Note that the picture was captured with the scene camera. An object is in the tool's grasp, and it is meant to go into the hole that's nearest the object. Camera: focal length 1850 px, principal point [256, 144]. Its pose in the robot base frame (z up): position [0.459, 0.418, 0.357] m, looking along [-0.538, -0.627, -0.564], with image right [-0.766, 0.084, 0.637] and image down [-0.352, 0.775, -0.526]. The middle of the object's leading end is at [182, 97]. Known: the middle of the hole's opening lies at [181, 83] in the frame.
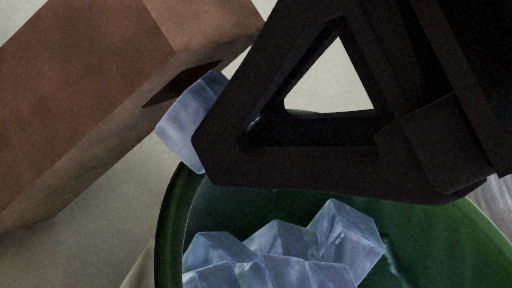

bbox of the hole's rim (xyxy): [137, 58, 225, 109]
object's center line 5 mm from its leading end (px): [195, 110]
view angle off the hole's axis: 77°
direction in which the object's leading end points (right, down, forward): [-0.71, -0.70, 0.03]
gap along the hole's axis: 4 mm
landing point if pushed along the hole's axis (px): [174, 85]
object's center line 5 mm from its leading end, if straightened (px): [192, 113]
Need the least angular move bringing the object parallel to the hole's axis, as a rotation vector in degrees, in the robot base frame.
[-5, -3, -14]
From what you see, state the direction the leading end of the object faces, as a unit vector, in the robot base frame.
[0.77, -0.62, -0.10]
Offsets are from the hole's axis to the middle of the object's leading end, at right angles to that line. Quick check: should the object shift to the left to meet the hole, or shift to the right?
It should shift to the right.
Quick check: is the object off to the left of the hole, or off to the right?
It's off to the left.
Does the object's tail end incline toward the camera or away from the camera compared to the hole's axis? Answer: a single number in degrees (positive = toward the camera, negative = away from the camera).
-8
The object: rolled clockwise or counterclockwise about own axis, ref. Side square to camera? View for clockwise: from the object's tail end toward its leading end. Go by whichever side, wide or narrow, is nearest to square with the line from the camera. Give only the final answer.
counterclockwise
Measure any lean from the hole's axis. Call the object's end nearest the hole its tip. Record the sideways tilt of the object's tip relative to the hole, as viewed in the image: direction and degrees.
Left, 12°
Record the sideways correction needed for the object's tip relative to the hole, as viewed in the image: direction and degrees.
Right, 12°
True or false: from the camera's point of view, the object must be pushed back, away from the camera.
True
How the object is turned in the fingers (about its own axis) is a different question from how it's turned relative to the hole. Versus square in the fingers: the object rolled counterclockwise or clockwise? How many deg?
3° counterclockwise
